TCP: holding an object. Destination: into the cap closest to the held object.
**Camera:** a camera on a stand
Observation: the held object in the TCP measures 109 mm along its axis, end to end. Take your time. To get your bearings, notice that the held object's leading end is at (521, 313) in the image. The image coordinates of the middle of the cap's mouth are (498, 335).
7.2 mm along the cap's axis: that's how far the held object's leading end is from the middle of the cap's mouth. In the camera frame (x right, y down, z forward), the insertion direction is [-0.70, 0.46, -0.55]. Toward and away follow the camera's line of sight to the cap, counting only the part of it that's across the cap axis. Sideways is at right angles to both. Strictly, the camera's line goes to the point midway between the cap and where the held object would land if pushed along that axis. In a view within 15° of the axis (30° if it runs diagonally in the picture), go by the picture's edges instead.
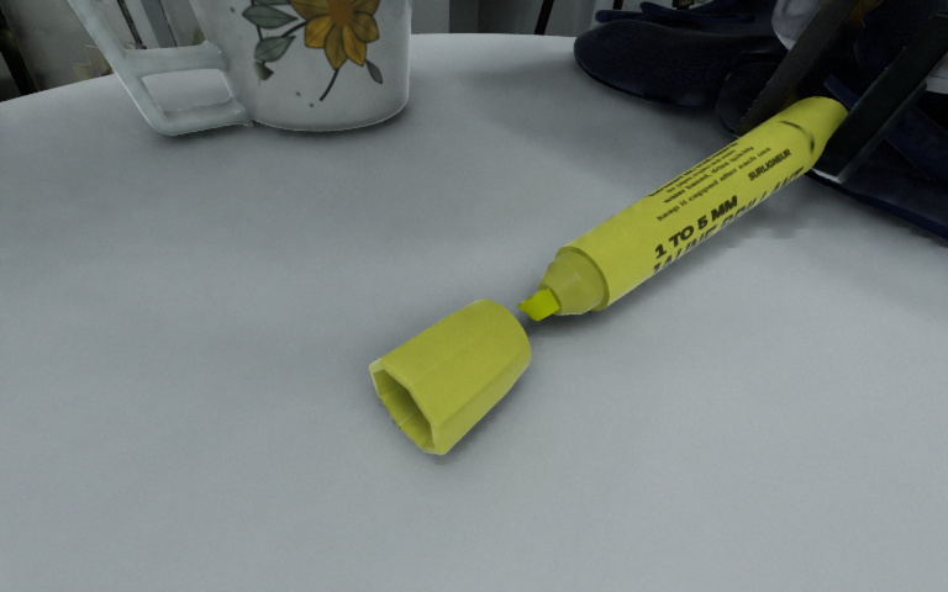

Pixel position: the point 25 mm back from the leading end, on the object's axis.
(608, 258)
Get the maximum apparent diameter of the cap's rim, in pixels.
76
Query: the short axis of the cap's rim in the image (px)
41
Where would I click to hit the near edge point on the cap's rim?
(516, 321)
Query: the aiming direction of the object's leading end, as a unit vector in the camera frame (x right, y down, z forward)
[-0.81, 0.48, -0.32]
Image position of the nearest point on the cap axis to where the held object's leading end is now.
(522, 316)
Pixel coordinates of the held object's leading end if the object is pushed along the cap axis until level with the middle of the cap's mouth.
(498, 332)
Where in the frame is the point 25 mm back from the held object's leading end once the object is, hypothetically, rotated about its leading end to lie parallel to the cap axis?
(588, 262)
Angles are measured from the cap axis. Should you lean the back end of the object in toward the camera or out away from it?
away
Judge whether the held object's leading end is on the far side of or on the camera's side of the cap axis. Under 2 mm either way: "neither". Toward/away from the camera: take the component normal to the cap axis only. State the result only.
neither
